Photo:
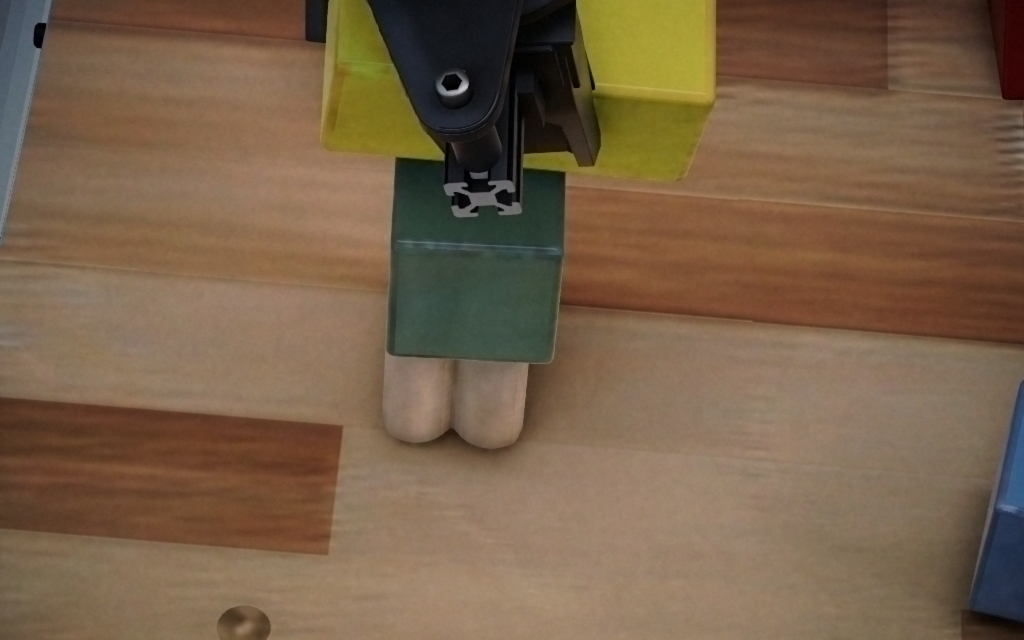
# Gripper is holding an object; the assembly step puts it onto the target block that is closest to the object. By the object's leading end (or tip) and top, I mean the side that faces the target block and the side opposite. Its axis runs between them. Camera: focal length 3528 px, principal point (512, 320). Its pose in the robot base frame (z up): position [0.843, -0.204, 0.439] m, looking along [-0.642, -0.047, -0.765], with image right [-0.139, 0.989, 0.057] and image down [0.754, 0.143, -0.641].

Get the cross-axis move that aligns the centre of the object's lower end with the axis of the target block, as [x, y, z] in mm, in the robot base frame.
[14.5, -1.8, 0.0]

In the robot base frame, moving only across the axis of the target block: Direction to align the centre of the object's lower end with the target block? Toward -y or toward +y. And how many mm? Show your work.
Move to the right ≈ -3.0 mm, along [-0.09, 1.00, 0.00]
Move away from the viewer ≈ -14.3 mm, along [-1.00, -0.09, 0.00]
y: -3.0 × 1.0 + -14.3 × -0.09 = -1.7 mm
Answer: 1.7 mm -y

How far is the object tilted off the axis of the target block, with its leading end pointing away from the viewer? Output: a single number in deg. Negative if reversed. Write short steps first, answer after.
Leading end at (505, 93)
10 mm back along its center line: (513, 64)
If it were straight, that would be at (508, 50)
The difference has a component of 11.1 px toward the viewer
At about 4.41 px/mm, that's 11.1 / 4.41 = 2.5 mm
Its top leans asin(2.5 / 10) = 14° that way, so its leading end points away from the viewer
Answer: +14

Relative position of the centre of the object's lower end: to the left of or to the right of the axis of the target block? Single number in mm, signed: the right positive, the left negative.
+3.0

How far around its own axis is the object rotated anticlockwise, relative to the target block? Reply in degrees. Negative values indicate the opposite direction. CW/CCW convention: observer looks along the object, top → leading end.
+1

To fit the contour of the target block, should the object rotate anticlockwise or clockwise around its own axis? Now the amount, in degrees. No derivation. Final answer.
1° clockwise

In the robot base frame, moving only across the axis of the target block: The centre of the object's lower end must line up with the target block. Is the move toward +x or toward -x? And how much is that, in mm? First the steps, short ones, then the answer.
Move to the right ≈ -3.0 mm, along [-0.09, 1.00, 0.00]
Move away from the viewer ≈ -14.3 mm, along [-1.00, -0.09, 0.00]
x: -3.0 × -0.09 + -14.3 × -1.0 = 14.6 mm
Answer: 14.6 mm +x

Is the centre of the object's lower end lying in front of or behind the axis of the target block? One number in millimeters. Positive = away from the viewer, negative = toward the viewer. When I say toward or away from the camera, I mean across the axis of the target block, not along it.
+14.3

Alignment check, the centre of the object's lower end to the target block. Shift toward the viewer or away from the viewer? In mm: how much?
14.3 mm toward

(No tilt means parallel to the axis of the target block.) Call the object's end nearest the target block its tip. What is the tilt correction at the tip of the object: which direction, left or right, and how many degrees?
Right, 5°

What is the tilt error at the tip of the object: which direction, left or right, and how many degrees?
Left, 5°

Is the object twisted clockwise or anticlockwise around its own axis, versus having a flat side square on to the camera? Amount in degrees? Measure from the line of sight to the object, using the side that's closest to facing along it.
12° anticlockwise

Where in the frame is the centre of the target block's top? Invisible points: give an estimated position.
(480, 183)

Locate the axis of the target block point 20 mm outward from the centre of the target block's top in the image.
(486, 99)

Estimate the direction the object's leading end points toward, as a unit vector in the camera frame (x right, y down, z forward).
[-0.13, 0.42, 0.90]

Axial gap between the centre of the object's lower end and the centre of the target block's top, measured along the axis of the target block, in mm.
6.8 mm

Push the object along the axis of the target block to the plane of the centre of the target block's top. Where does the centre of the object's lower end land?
(503, 121)
